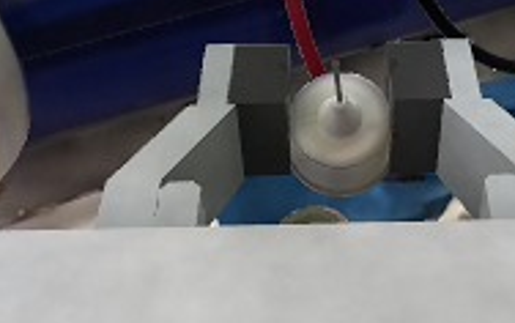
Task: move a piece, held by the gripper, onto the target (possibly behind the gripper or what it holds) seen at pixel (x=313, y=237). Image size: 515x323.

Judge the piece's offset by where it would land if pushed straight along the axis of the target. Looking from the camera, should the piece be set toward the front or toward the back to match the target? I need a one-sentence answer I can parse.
It should be set toward the front.

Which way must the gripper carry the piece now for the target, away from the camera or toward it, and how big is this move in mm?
Toward the camera, 8.1 mm.

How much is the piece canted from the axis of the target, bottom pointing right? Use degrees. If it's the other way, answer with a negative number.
0

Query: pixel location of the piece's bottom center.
(340, 144)

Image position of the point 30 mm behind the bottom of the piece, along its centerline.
(340, 72)

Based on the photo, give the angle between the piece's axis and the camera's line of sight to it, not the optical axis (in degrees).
21°

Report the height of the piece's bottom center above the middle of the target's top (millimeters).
32.1 mm

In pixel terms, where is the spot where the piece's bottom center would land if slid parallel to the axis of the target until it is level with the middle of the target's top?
(340, 198)
